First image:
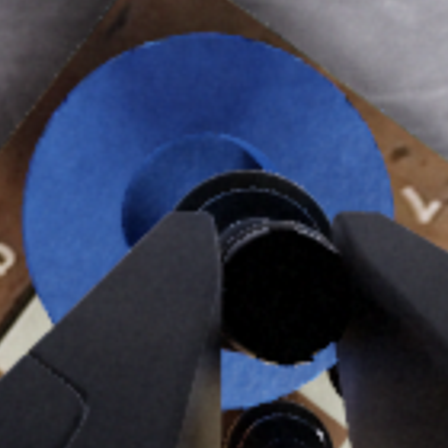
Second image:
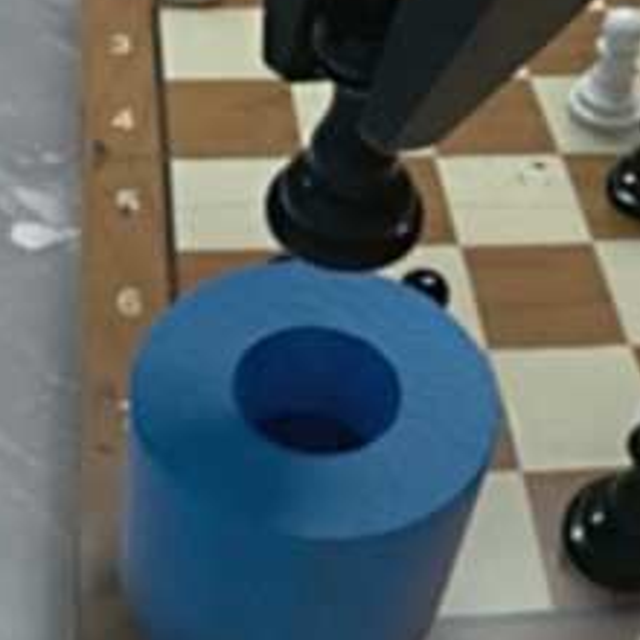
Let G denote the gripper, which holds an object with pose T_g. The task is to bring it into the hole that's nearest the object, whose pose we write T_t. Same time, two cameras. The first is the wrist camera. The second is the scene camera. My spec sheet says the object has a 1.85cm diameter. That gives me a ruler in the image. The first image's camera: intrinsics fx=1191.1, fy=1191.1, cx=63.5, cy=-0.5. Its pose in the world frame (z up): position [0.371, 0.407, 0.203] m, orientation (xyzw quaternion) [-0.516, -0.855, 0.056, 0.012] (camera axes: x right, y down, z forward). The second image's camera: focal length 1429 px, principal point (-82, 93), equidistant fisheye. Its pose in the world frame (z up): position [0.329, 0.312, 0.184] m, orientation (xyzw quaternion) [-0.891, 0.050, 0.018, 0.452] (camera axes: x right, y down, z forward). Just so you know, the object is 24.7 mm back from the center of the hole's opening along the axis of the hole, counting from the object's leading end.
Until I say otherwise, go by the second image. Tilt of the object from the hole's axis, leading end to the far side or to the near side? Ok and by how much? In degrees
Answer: 0 deg
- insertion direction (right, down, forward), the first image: [0.04, 0.11, 0.99]
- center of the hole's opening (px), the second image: (317, 388)
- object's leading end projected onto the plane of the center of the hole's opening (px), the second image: (319, 370)
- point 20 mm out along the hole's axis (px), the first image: (222, 232)
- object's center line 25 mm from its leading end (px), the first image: (280, 292)
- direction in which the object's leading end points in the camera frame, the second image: [0.07, 0.80, 0.59]
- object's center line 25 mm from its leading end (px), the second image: (369, 39)
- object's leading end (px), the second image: (343, 222)
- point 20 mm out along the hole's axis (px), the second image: (336, 270)
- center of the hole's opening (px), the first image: (207, 219)
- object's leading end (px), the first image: (246, 259)

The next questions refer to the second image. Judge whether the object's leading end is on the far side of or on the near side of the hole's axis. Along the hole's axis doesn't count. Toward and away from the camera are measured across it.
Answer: far side

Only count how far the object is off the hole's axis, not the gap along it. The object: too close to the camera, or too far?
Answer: Too far
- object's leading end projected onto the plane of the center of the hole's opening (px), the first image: (223, 237)

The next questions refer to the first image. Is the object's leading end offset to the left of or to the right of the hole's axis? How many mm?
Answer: right, 2.0 mm

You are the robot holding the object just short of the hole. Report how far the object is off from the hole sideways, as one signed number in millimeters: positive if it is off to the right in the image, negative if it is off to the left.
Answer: +2.0 mm
